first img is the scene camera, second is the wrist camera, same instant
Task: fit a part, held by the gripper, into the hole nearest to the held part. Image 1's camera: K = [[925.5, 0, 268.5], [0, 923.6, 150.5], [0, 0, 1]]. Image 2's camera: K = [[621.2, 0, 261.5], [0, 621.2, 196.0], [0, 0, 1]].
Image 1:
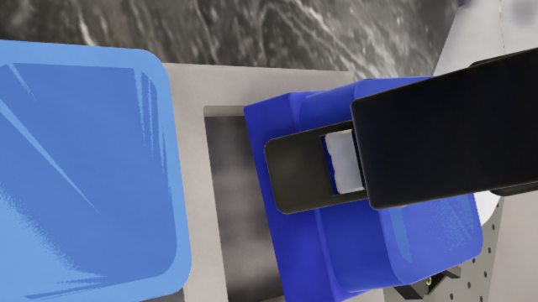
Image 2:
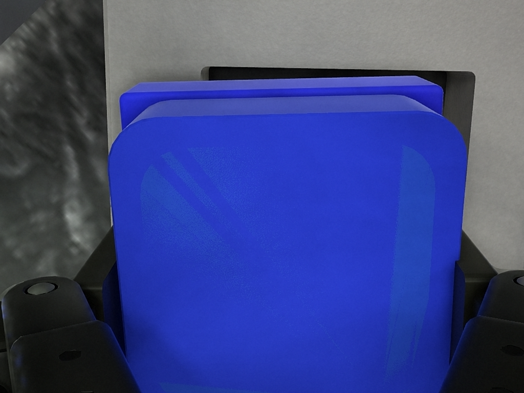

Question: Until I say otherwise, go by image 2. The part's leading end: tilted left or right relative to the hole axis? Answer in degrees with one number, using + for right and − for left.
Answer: -1

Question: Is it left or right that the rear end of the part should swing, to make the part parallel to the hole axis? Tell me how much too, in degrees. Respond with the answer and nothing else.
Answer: Left, 1°
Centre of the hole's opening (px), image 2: [332, 202]

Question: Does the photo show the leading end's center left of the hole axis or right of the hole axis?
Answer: Left

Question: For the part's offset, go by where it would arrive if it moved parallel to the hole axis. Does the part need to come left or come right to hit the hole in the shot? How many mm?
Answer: Right, 13 mm
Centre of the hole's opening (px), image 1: [282, 204]

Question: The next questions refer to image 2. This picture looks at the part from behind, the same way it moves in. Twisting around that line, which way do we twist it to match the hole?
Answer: Clockwise.

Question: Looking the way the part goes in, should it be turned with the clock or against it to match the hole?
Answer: With it
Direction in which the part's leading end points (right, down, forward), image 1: [-0.77, 0.21, 0.61]
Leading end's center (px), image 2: [280, 214]
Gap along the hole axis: 7 mm
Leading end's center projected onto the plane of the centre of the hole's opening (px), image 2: [279, 206]
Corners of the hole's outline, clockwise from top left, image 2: [200, 66], [476, 71], [452, 327], [201, 323]
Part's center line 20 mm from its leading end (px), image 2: [284, 245]

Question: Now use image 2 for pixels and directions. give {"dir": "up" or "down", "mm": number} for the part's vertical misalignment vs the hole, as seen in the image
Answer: {"dir": "down", "mm": 1}
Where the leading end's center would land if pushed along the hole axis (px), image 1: [304, 197]
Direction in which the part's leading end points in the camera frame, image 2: [-0.01, -0.29, 0.96]
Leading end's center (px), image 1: [322, 194]

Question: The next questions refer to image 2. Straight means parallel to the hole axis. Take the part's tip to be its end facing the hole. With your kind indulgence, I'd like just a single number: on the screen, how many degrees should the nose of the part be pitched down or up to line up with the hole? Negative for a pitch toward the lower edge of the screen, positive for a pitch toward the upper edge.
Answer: -4°

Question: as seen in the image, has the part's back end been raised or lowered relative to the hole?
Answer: it's been lowered.
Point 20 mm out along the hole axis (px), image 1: [333, 198]
